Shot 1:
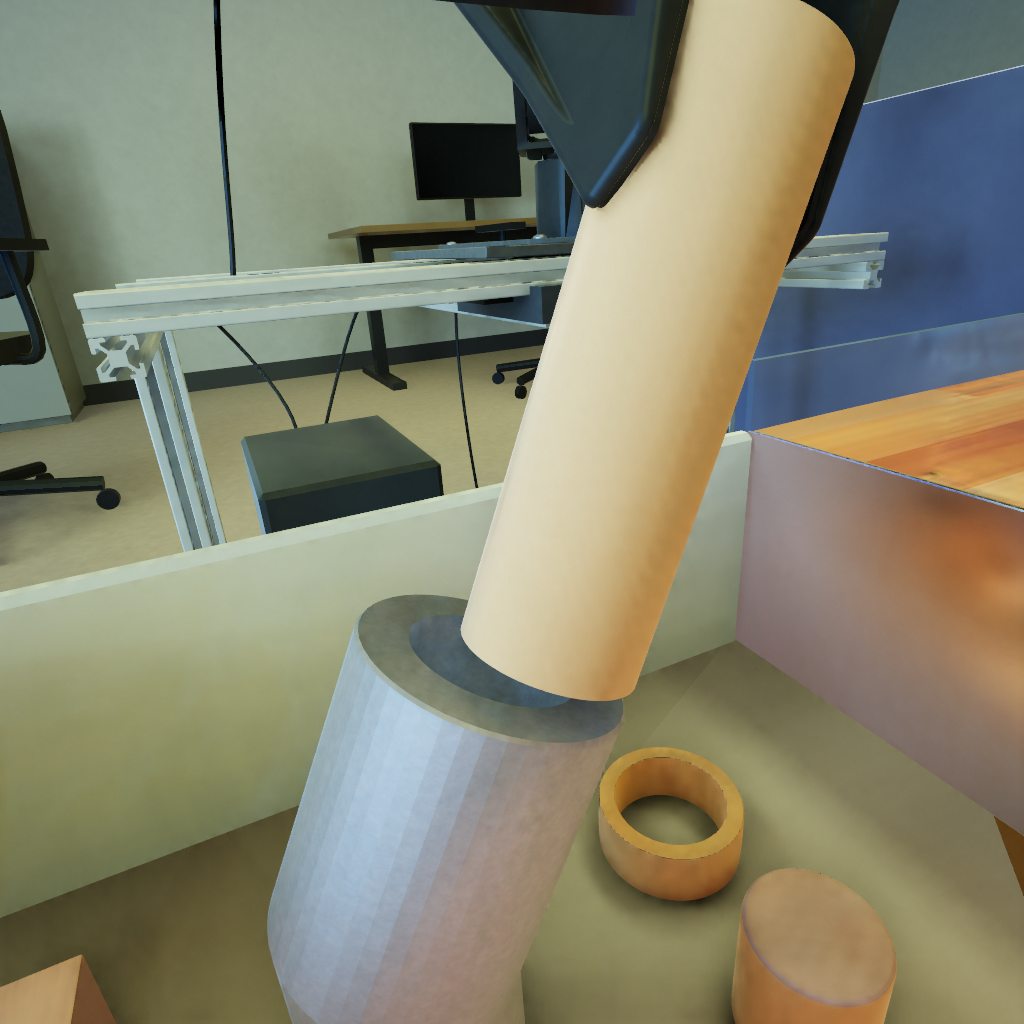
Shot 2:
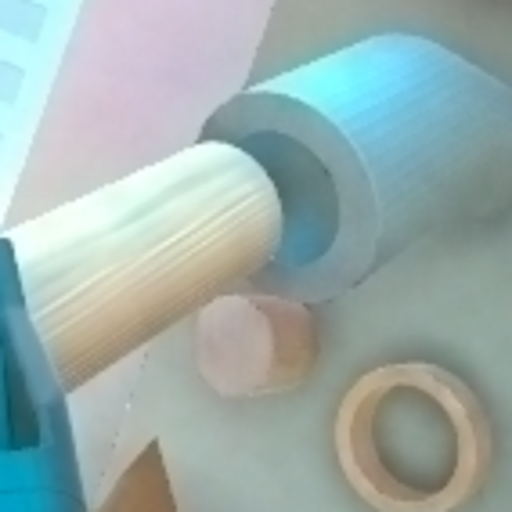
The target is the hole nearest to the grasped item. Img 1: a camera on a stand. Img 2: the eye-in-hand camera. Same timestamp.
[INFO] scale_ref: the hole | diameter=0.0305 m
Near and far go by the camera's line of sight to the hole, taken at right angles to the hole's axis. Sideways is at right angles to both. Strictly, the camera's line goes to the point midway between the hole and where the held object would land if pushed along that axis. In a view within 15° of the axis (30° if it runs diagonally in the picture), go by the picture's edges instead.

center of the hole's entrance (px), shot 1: (493, 656)
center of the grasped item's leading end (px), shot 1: (548, 651)
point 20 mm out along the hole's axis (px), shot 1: (530, 551)
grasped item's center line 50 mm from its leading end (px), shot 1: (646, 348)
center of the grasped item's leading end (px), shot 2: (224, 207)
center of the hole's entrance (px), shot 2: (278, 198)
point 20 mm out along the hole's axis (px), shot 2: (222, 230)
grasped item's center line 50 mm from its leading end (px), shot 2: (65, 295)
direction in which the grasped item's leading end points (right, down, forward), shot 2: [0.61, -0.22, 0.76]
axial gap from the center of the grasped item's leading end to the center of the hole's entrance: 6.6 mm
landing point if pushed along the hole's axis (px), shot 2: (242, 197)
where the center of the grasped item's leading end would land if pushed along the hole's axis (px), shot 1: (534, 686)

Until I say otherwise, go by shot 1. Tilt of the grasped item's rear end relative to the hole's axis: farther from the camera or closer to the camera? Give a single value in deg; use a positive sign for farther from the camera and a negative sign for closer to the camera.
1

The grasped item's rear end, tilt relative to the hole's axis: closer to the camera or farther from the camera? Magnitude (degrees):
farther, 1°

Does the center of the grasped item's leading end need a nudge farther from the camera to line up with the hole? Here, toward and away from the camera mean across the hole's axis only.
yes

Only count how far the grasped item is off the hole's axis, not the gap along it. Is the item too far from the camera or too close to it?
Too close to the camera, by 5.3 mm.
